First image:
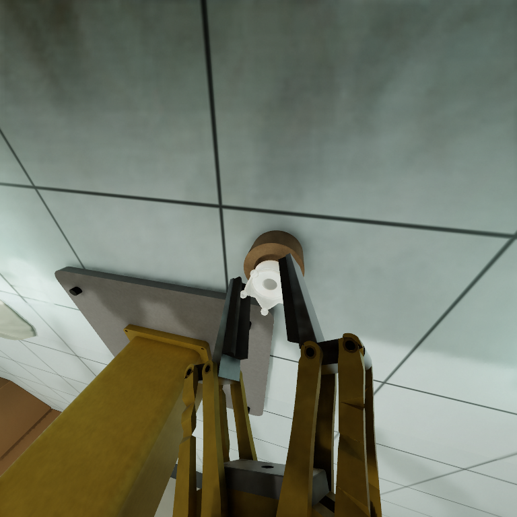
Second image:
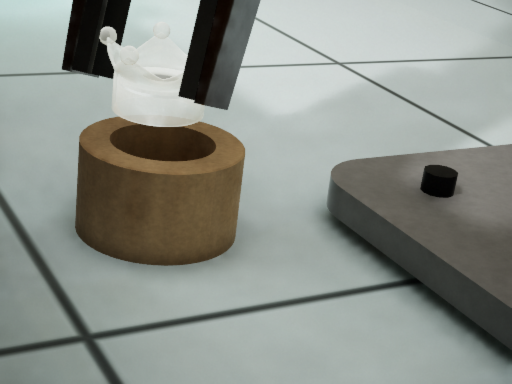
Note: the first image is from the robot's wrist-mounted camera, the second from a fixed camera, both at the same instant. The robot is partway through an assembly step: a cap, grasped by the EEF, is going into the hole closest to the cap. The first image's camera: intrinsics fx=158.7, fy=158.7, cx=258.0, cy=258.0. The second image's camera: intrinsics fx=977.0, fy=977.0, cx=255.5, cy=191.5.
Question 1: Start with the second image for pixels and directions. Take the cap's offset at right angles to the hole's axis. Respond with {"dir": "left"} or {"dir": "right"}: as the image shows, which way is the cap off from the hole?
{"dir": "left"}
